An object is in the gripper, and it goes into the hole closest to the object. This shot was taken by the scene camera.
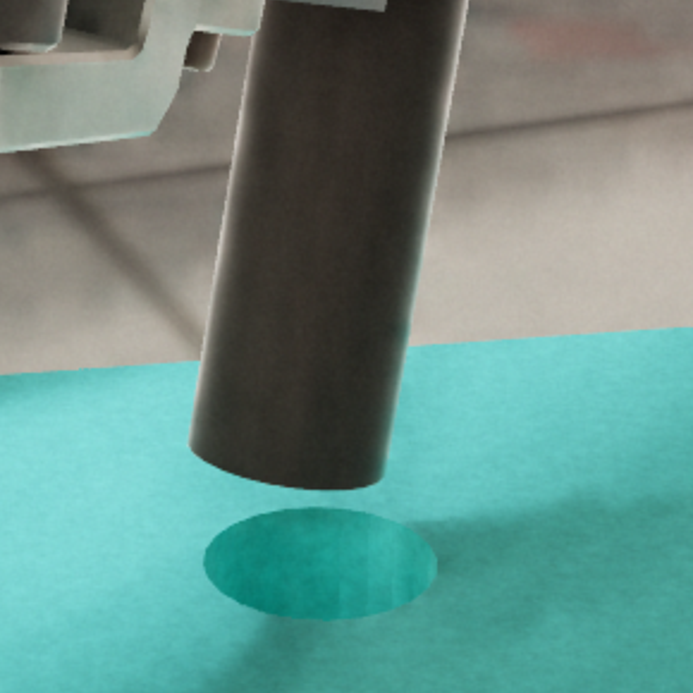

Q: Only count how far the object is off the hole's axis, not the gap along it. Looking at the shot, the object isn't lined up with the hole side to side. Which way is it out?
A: Left

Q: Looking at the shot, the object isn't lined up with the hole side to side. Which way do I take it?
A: Right

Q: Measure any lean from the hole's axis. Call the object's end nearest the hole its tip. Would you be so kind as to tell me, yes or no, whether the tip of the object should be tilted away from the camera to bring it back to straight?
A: Yes

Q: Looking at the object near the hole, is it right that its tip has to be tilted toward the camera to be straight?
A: No

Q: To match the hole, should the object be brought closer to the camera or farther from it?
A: Farther

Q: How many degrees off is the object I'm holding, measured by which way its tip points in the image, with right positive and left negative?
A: -8°
